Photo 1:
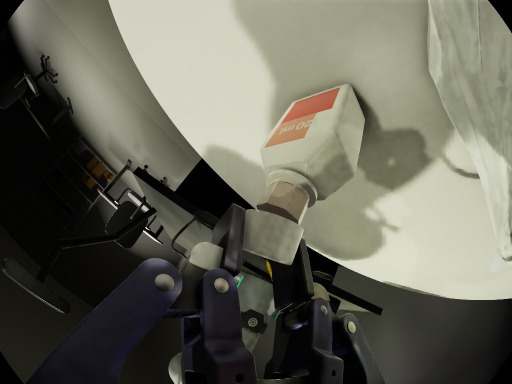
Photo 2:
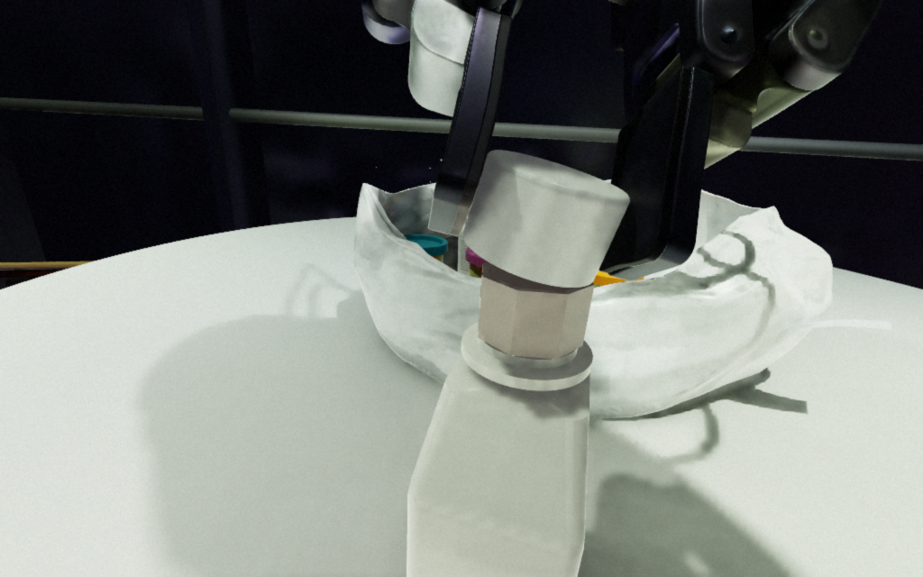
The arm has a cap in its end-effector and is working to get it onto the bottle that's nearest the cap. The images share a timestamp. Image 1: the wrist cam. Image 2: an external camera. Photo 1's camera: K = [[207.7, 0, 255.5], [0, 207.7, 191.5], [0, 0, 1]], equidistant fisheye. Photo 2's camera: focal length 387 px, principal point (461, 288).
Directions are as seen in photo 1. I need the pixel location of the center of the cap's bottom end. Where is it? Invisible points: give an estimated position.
(274, 221)

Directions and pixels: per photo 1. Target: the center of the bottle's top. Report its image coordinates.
(277, 217)

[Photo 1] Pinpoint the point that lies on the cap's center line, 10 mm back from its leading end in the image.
(267, 240)

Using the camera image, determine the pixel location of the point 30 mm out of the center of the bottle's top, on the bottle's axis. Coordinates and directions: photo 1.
(250, 269)

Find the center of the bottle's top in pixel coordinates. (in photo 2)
(535, 272)

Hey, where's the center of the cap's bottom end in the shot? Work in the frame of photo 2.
(528, 252)

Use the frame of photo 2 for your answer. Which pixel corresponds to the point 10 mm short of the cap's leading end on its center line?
(544, 209)

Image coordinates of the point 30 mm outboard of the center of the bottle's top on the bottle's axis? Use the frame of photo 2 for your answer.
(554, 124)

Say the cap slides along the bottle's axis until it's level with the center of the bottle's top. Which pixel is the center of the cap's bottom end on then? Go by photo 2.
(526, 268)

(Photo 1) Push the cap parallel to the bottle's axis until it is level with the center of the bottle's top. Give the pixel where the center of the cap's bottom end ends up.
(277, 215)

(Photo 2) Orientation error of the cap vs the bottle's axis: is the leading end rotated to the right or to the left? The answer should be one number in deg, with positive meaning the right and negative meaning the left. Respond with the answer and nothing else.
-13.3

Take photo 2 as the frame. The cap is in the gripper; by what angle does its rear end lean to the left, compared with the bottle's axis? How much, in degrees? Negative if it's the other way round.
-13.3

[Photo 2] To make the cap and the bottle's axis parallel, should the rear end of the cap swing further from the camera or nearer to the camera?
Further

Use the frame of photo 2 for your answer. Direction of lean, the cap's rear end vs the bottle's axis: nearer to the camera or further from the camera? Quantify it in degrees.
5.0° nearer

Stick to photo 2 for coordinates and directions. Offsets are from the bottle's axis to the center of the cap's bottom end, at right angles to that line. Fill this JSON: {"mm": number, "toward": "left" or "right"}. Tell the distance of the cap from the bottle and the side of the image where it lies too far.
{"mm": 2, "toward": "left"}

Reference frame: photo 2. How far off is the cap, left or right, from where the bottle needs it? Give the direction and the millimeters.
2 mm left

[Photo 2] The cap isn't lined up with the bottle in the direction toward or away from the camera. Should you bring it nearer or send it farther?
Nearer

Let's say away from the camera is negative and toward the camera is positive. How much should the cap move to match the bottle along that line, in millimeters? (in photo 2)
+2 mm

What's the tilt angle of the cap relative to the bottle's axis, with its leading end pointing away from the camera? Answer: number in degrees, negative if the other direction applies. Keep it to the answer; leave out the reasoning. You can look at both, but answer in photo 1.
-12.1

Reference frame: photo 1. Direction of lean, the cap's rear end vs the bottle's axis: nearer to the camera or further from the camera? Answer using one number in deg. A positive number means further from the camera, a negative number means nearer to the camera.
12.1
